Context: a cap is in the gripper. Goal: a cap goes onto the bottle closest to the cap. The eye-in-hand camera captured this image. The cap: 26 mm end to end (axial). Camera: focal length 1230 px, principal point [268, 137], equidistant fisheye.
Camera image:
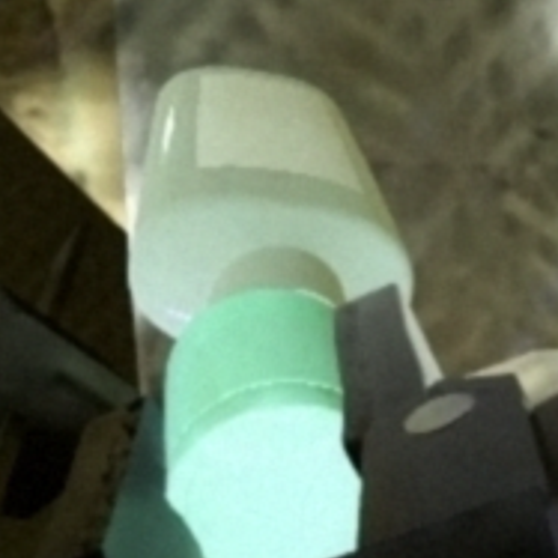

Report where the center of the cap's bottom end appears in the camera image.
[268, 379]
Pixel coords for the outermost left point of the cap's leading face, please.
[166, 392]
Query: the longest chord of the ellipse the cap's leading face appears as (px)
203 px
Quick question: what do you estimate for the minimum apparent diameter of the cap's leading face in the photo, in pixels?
175 px
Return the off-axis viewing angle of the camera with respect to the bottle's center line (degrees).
27°
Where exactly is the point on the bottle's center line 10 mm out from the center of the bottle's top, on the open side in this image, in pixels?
[289, 396]
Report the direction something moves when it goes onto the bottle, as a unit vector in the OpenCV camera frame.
[-0.05, -0.28, 0.96]
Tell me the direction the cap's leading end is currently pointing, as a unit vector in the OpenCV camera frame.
[-0.07, -0.30, 0.95]
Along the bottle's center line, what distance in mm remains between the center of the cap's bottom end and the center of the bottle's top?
9.2 mm
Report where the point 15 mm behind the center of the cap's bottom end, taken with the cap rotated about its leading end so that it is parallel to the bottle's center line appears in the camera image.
[276, 448]
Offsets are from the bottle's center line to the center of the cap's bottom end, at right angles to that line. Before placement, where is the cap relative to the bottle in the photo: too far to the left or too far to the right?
It's too far to the left.
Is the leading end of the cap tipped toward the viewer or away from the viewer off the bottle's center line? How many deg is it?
Toward, 1°
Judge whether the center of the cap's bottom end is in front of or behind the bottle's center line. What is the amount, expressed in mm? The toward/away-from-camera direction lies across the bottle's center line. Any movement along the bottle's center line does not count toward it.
In front, 2.0 mm
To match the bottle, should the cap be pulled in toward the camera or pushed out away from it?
Pushed out
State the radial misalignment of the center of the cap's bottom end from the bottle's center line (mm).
3.0 mm
